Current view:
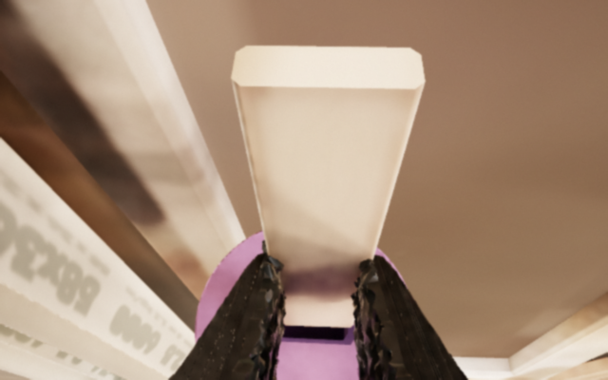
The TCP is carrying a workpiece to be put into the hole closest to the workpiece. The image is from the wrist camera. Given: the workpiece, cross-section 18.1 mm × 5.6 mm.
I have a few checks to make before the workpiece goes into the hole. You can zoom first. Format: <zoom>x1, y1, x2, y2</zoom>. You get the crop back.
<zoom>160, 120, 420, 380</zoom>
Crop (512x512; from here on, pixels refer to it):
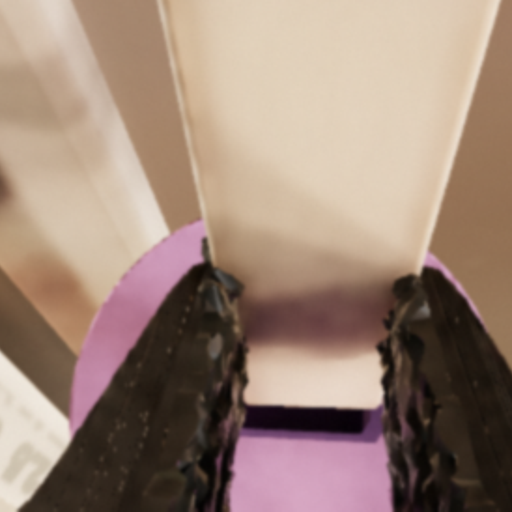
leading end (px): (311, 384)
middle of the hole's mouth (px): (285, 388)
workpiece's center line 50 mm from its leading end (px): (318, 197)
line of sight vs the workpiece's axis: 16°
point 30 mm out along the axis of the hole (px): (276, 310)
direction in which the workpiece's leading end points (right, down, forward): [0.02, 0.54, 0.84]
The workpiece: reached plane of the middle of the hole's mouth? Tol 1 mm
no
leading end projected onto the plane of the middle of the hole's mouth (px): (312, 408)
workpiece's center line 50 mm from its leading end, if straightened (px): (308, 197)
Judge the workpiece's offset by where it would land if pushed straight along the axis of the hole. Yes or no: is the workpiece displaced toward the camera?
Yes
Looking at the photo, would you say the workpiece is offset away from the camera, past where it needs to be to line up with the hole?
No
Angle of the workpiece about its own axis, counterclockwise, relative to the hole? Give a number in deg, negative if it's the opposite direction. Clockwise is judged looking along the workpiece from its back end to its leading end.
1
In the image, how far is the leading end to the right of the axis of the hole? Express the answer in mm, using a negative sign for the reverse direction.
4
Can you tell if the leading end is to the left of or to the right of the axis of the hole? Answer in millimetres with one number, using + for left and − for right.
-4
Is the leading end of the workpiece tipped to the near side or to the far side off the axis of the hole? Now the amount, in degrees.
0°
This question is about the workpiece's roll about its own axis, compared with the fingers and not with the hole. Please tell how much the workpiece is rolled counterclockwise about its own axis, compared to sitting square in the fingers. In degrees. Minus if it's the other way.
-1
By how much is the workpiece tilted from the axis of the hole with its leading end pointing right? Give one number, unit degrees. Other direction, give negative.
-1
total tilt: 1°
